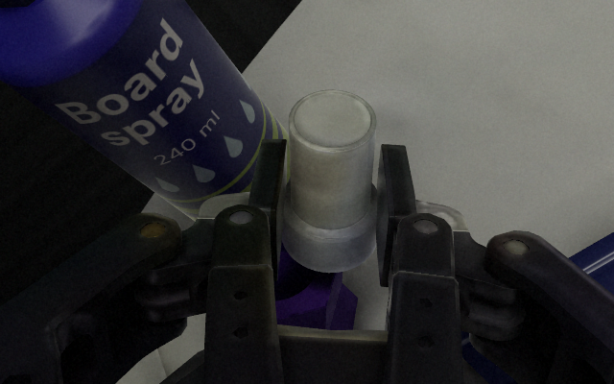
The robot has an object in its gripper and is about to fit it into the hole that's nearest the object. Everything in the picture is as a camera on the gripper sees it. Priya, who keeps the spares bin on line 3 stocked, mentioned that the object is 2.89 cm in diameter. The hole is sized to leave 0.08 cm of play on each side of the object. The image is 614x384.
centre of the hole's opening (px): (271, 257)
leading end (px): (329, 232)
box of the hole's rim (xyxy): [222, 216, 319, 301]
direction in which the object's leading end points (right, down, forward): [0.01, 0.63, 0.77]
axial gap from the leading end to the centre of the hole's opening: 12.9 mm
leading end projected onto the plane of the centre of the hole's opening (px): (329, 253)
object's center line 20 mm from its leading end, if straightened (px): (330, 193)

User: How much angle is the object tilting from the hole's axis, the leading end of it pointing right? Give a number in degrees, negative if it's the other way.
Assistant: 0

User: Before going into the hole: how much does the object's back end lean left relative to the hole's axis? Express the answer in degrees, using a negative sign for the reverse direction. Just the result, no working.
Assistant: 0

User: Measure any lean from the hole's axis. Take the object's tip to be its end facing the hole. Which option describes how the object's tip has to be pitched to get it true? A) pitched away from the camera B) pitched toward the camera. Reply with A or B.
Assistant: A

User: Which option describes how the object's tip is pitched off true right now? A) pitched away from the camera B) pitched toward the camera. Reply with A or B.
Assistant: B
